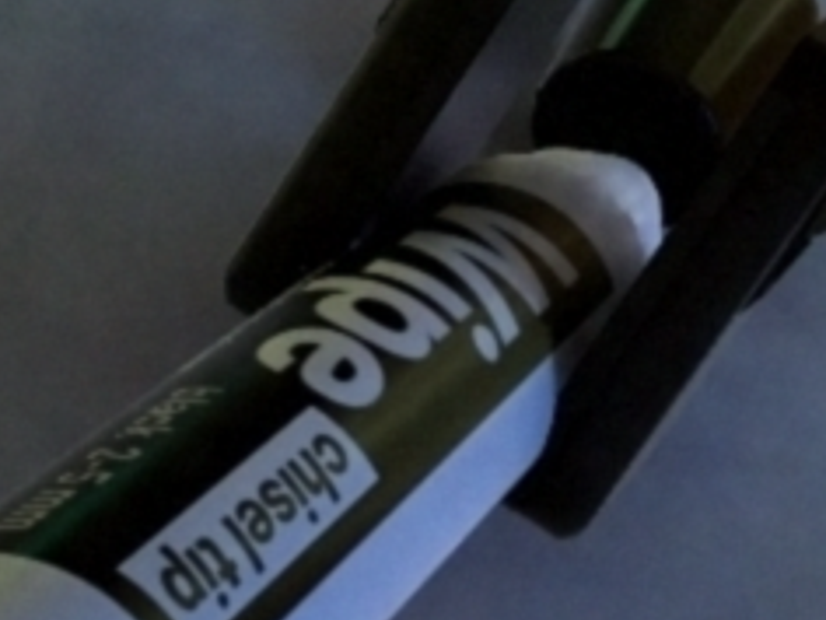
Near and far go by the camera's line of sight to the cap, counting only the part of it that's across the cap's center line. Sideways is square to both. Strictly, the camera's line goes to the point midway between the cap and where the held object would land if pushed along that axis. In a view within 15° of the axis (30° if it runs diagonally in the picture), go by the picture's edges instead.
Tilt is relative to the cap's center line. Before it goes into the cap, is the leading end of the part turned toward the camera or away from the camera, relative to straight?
away
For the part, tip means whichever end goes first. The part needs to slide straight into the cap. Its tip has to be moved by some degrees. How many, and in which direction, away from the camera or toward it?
14 degrees, toward the camera.
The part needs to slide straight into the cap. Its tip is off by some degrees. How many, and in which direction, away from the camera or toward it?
14 degrees, away from the camera.
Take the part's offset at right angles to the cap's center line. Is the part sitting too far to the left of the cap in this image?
No
